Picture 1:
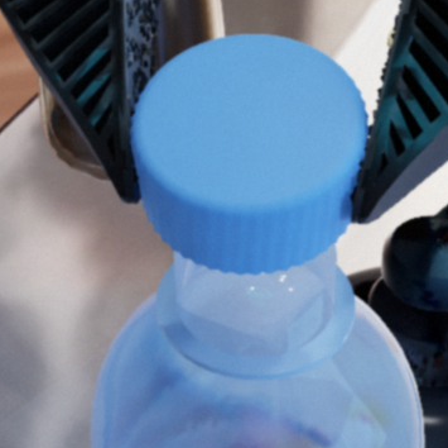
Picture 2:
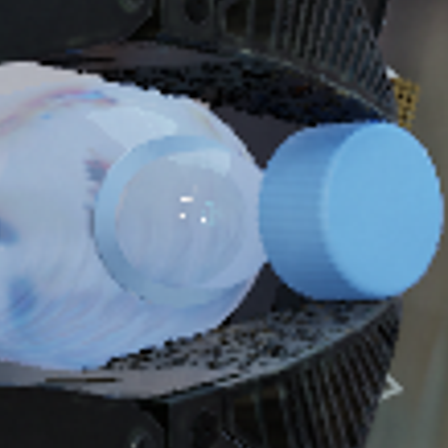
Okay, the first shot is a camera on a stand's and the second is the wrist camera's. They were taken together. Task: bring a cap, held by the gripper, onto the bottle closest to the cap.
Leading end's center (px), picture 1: (250, 180)
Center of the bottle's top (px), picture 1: (254, 252)
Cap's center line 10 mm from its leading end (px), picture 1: (247, 135)
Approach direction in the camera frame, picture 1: [0.09, 0.76, 0.64]
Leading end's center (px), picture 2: (325, 212)
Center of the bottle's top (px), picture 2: (214, 219)
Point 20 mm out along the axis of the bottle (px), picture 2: (273, 216)
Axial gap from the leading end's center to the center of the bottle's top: 22 mm
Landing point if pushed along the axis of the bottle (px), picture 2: (260, 215)
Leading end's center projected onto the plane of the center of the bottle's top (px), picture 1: (250, 292)

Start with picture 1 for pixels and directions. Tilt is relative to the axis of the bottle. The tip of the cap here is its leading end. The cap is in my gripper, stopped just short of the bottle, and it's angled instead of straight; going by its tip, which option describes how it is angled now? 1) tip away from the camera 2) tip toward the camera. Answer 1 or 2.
1

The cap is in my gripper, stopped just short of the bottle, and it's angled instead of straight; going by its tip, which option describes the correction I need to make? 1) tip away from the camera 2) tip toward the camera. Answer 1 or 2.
2

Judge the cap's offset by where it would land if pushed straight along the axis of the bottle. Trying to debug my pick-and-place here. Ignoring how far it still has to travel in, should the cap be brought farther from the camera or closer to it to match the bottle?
Farther

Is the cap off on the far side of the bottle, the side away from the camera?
No

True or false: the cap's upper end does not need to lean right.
false

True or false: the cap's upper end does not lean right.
true

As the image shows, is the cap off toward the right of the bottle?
No

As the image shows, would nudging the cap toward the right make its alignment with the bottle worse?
No
